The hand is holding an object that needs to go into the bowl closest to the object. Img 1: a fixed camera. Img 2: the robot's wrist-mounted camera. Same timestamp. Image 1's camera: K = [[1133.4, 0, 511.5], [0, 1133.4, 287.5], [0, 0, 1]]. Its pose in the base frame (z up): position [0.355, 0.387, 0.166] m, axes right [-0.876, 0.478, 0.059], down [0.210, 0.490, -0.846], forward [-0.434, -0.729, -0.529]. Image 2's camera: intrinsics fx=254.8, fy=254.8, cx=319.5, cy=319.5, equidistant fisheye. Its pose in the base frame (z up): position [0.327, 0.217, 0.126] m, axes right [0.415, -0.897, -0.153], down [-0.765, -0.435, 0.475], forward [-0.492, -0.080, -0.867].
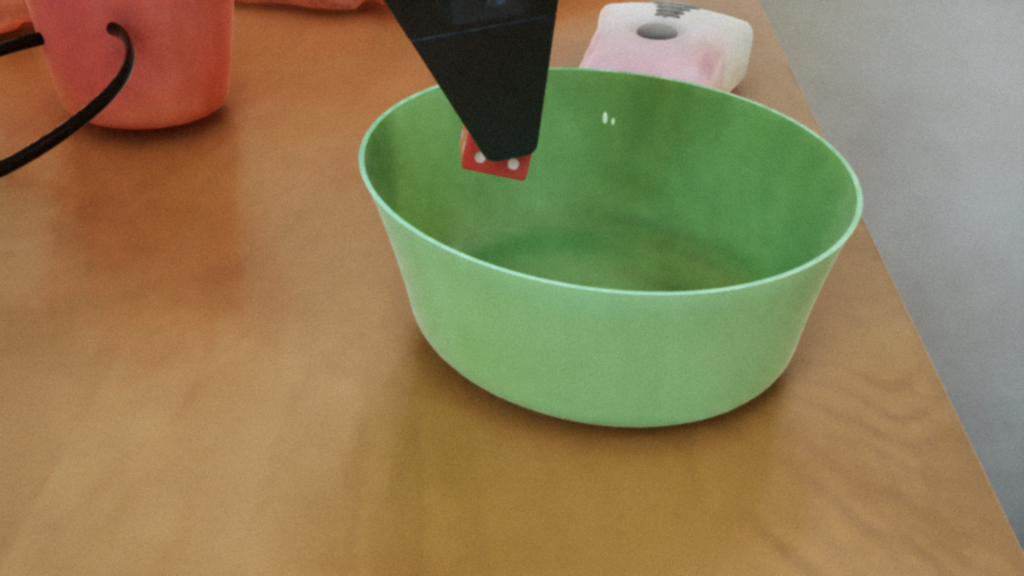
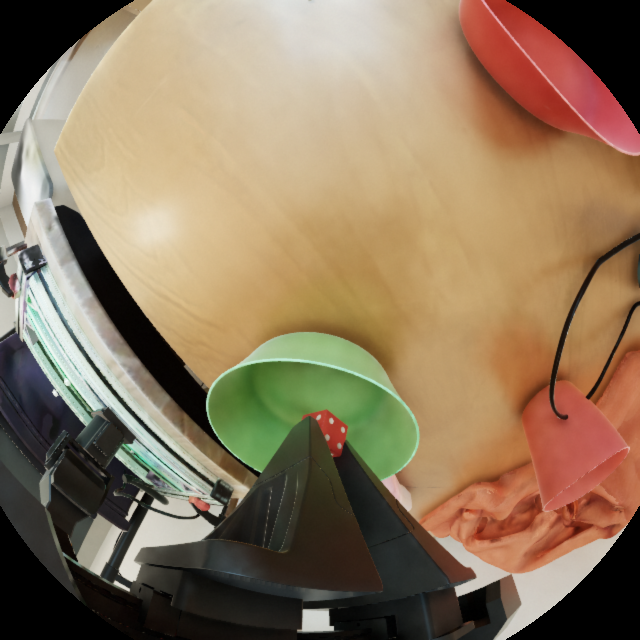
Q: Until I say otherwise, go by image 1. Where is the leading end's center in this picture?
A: [491, 162]
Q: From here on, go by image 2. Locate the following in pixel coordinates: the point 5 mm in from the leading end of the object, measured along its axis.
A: [322, 430]
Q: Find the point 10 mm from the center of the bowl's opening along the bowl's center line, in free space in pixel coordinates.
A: [303, 459]
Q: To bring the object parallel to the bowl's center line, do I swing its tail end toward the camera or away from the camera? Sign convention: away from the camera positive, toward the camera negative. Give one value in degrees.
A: -10
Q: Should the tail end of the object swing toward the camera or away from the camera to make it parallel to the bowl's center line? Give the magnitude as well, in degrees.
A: toward, 10 deg
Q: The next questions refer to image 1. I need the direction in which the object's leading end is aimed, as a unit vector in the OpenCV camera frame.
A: [-0.24, 0.86, 0.46]
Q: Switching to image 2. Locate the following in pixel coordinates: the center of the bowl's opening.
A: [307, 444]
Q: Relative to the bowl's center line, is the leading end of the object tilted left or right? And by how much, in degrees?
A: right, 5 deg
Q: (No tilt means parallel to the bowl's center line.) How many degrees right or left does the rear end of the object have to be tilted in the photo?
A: 5° right.
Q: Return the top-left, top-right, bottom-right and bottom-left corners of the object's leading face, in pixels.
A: [302, 414], [327, 408], [349, 425], [324, 430]
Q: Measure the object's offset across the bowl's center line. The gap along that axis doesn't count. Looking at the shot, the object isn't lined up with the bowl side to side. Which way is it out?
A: Right
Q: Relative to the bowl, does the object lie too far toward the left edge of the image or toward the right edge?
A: It lies too far toward the right edge.
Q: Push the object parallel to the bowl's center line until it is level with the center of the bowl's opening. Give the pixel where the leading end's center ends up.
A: [328, 407]
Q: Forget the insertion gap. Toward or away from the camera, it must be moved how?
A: Away from the camera
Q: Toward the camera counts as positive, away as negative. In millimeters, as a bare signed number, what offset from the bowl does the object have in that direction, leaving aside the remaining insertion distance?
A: 34.5
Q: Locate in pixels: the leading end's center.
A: [325, 420]
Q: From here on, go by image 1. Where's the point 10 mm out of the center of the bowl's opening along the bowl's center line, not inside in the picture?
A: [613, 122]
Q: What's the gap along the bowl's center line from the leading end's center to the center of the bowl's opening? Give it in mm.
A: 7.7 mm
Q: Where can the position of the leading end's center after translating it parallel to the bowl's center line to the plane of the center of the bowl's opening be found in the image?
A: [489, 193]
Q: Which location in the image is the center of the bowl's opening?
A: [608, 161]
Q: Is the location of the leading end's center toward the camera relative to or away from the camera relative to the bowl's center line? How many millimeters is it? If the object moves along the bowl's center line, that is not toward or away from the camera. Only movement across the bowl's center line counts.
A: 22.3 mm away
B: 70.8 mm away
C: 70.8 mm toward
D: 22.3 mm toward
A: D
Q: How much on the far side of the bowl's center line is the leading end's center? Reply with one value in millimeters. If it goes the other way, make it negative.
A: -22.3
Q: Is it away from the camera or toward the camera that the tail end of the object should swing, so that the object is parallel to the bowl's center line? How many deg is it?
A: toward, 5 deg
